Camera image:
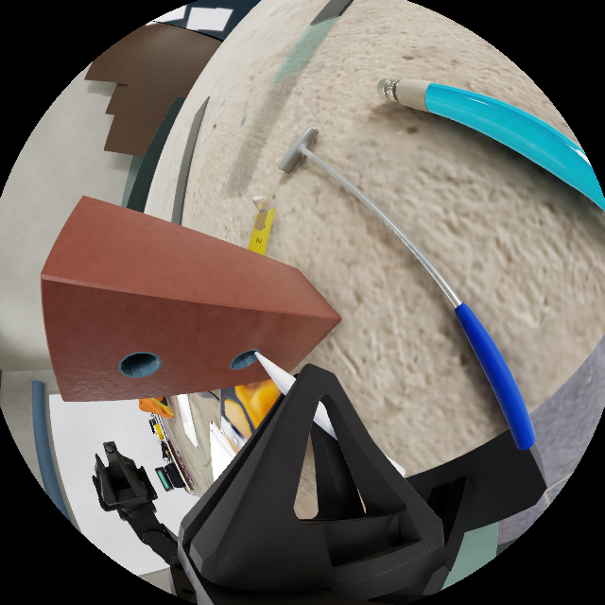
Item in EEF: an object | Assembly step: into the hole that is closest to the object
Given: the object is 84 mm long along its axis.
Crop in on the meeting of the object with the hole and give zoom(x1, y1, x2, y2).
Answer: zoom(190, 310, 290, 410)
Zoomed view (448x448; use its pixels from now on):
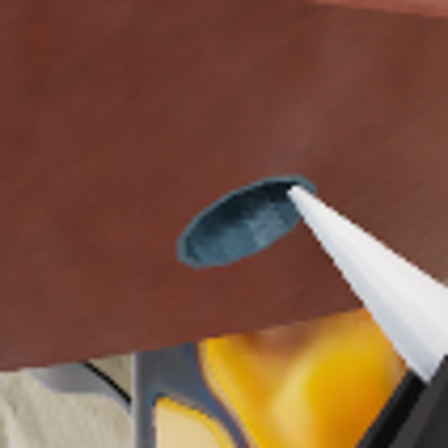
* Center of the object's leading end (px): (292, 189)
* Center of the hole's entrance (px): (246, 223)
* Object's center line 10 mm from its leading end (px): (374, 271)
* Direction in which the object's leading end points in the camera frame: [-0.72, -0.68, 0.15]
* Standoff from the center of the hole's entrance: 1.3 mm
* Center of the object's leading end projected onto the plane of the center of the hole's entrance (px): (285, 177)
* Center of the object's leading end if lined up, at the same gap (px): (252, 234)
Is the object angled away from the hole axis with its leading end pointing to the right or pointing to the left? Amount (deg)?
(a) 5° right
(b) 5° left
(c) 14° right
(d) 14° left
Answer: d
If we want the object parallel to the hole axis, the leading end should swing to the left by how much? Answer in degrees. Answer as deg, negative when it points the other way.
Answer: -14
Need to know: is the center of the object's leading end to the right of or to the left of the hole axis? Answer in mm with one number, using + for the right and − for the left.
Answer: 5.1
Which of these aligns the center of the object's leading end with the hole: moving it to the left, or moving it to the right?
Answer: Left
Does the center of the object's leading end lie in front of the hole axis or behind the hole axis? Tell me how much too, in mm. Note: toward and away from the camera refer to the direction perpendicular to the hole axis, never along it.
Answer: 4.5 mm in front
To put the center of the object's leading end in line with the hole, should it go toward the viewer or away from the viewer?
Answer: Away
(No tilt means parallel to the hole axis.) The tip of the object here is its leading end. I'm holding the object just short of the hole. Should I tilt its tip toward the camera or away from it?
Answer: Away from the camera.
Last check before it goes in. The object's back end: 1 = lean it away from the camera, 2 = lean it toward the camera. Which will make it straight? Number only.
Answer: 2
